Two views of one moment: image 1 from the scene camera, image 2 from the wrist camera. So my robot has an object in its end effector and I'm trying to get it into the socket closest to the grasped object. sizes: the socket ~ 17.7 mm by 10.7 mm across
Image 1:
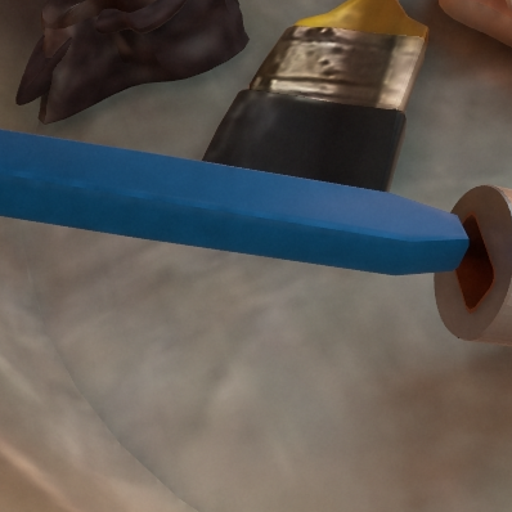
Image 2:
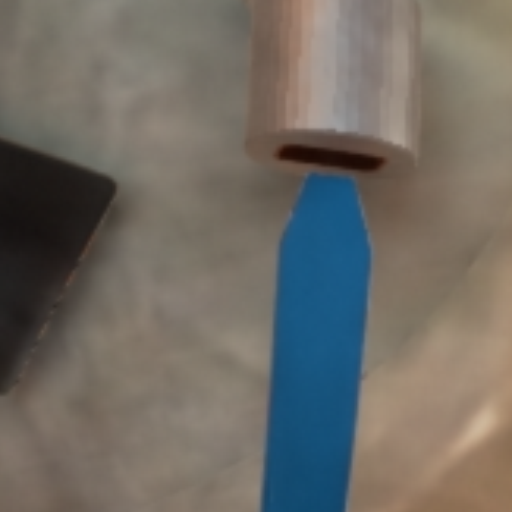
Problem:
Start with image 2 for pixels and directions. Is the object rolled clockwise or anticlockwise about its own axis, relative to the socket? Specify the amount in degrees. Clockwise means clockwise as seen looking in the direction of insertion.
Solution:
anticlockwise, 9°
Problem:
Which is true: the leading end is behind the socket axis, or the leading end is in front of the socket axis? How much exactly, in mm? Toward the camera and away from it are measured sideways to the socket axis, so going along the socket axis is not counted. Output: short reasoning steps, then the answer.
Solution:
Image 2: leading end at (329,177), socket at (330,158)
Image 1: leading end at (456,243), socket at (470,261)
Let g be the gap along the axis, d the offset away from image 2's camera, and s the offset to the right in image 2
s ≈ 0.1 mm
In image 2 it looks 3.5 mm out along the axis: 0.96 g + 0.28 d = 3.5
In image 1 it looks -2.9 mm across the axis (down is positive): 0.84 d + 0.54 s = -2.9
Solving: g = 4.7 mm, d = -3.5 mm
Answer: in front, 3.5 mm
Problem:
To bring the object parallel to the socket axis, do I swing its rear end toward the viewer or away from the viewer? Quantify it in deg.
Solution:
toward, 1°
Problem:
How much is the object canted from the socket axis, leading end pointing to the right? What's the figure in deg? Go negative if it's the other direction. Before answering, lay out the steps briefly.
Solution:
Leading end at (329,177)
50 mm back along its center line: (307,463)
If it were straight, that would be at (308,463)
The difference has a component of 0.5 px to the left
At about 5.86 px/mm, that's 0.5 / 5.86 = 0.1 mm
Its rear end leans asin(0.1 / 50) = 0° that way
Answer: 0
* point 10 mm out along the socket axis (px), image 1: (424,253)
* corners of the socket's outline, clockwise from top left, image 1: (472,209), (496,278), (469,314), (448,245)
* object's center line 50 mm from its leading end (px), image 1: (191,201)
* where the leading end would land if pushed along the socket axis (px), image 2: (331,152)
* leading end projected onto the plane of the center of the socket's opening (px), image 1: (478,247)
